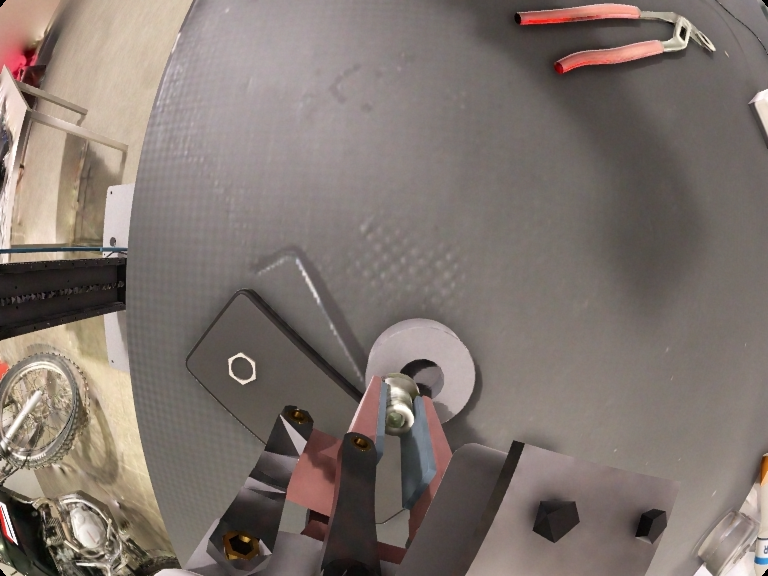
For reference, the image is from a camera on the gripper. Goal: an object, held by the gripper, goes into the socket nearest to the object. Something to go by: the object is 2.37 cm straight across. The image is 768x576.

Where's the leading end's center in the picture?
(395, 394)
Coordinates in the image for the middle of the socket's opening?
(421, 381)
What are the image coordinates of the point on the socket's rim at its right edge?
(444, 377)
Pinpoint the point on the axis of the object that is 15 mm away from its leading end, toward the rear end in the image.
(395, 407)
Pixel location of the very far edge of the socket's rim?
(423, 402)
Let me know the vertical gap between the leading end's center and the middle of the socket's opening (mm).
8.9
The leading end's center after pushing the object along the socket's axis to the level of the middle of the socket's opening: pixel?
(395, 387)
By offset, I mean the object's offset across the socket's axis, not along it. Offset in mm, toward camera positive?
-1.7 mm
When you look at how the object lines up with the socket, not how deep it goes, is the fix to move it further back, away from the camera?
No
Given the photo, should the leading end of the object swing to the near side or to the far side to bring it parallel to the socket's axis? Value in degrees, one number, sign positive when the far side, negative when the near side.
0
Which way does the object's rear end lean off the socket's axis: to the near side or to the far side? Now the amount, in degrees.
0 deg
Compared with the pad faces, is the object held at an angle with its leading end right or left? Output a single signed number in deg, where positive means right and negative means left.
0
